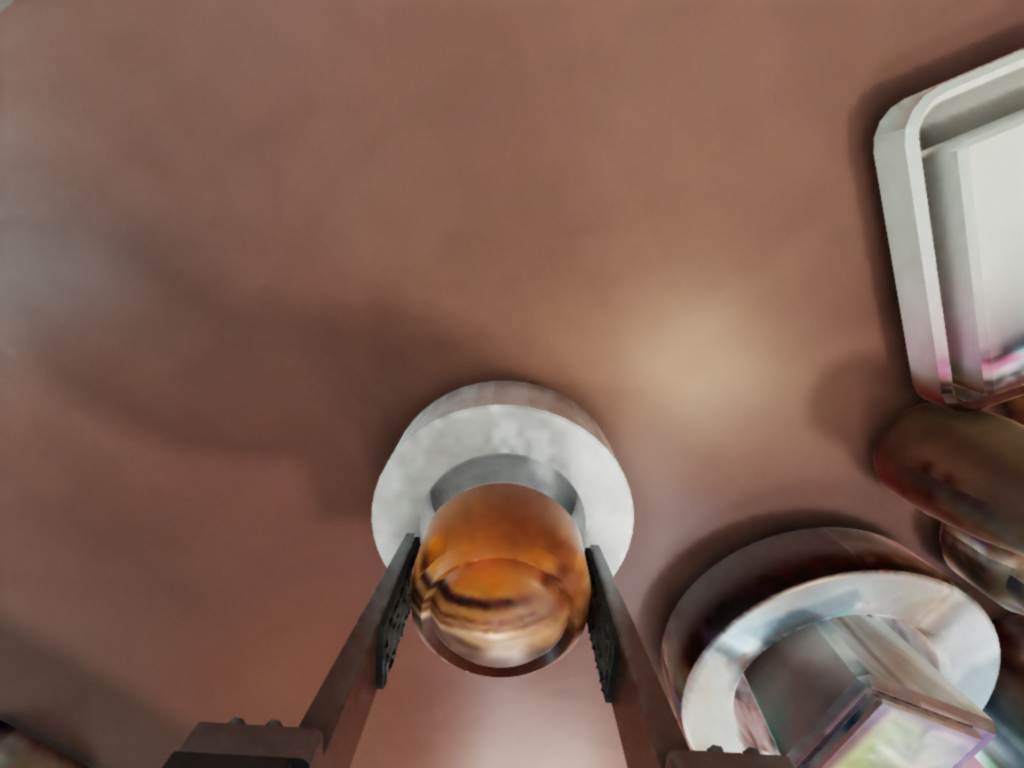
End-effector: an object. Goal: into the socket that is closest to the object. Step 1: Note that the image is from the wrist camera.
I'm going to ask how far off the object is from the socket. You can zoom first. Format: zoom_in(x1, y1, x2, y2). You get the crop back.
zoom_in(360, 380, 640, 660)
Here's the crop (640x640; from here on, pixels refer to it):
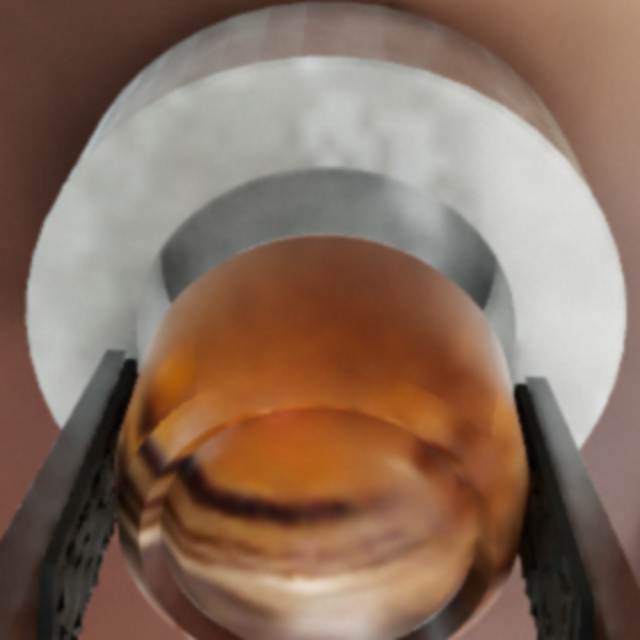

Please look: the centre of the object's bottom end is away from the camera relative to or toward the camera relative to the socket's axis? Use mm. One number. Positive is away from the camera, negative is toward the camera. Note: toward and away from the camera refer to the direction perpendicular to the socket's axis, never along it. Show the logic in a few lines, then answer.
Leading end at (326, 377), socket at (326, 337)
Gap along the axis ≈ 3.4 mm
Pushed straight in, it lands at (326, 365)
Its miss has a component of 27.4 px away from the camera
Scale that way ≈ 4.37 px/mm
Offset = 27.4 / 4.37 = 6.3 mm
Answer: 6.3

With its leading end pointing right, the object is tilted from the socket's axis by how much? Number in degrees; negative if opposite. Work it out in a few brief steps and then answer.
Leading end at (326, 377)
30 mm back along its center line: (320, 503)
If it were straight, that would be at (323, 502)
The difference has a component of 3.2 px left
At about 6.22 px/mm, that's 3.2 / 6.22 = 0.5 mm
Its back end leans asin(0.5 / 30) = 1° that way, so its leading end points right
Answer: 1

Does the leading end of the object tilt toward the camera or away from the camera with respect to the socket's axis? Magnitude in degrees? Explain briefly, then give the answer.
Leading end at (326, 377)
30 mm back along its center line: (320, 503)
If it were straight, that would be at (323, 502)
The difference has a component of 1.5 px away from the camera
At about 4.94 px/mm, that's 1.5 / 4.94 = 0.3 mm
Its back end leans asin(0.3 / 30) = 1° that way, so its leading end points toward the camera
Answer: toward, 1°
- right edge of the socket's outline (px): (515, 341)
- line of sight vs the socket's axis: 37°
